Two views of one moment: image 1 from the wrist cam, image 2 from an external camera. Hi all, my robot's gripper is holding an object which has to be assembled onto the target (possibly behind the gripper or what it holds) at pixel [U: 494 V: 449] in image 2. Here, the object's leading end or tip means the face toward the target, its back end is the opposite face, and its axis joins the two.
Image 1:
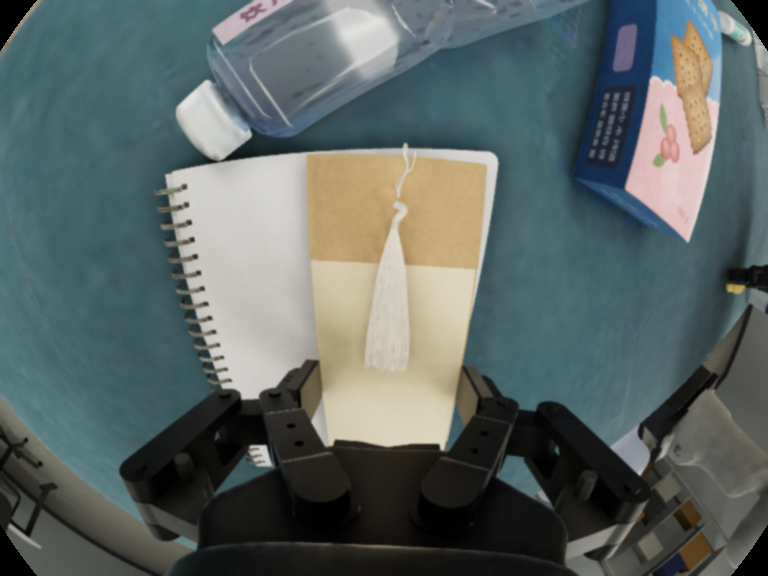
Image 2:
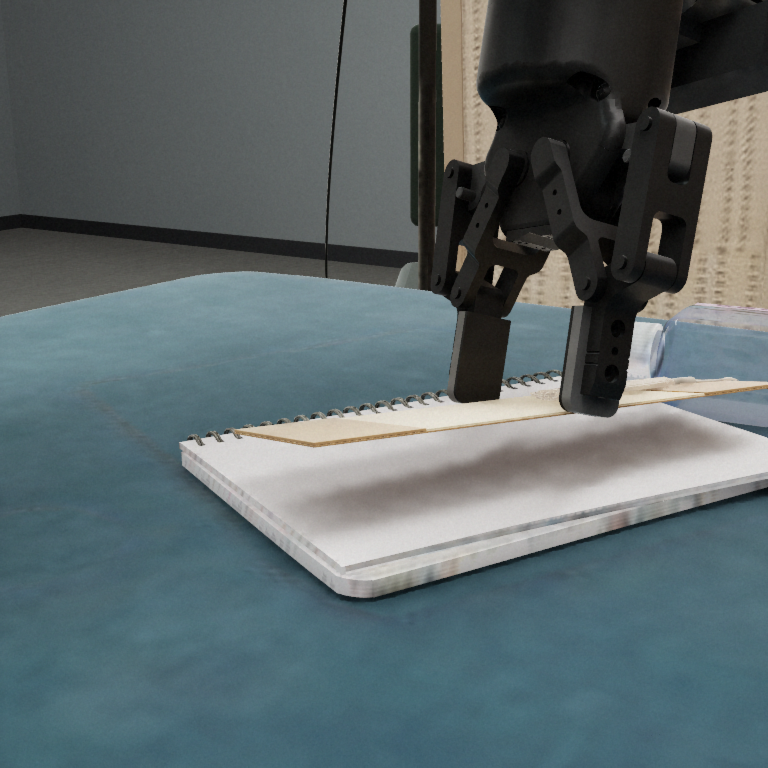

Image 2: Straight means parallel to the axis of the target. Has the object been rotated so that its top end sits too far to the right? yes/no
no
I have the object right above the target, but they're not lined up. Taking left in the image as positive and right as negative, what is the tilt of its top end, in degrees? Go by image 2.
5°
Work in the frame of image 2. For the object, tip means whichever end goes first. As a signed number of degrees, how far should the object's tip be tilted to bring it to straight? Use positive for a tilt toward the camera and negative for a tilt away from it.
-11°
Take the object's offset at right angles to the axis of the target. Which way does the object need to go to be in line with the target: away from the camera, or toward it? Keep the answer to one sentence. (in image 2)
It needs to go away from the camera.
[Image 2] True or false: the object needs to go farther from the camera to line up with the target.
True
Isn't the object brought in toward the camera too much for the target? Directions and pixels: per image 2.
Yes
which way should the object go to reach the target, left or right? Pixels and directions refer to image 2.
left
